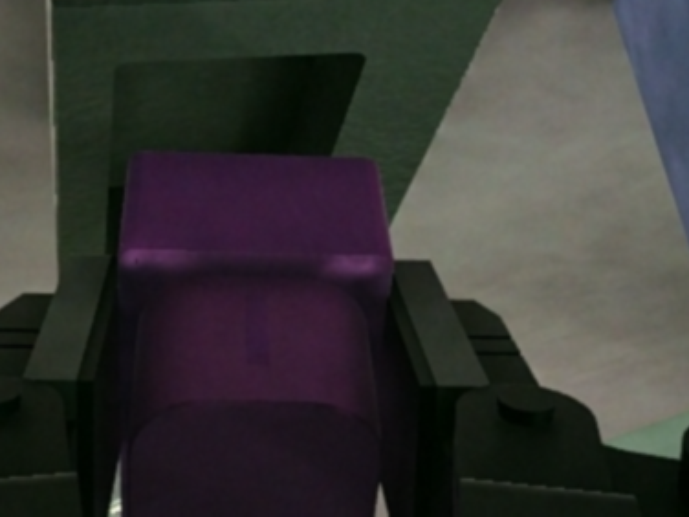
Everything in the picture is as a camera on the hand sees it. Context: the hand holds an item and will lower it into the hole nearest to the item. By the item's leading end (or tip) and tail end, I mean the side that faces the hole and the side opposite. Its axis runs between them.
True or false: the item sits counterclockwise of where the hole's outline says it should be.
True.
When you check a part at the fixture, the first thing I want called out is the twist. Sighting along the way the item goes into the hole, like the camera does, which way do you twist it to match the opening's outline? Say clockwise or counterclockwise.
clockwise
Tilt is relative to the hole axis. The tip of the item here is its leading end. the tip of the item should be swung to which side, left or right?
left
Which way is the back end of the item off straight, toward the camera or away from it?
Toward the camera, by 27.1°.
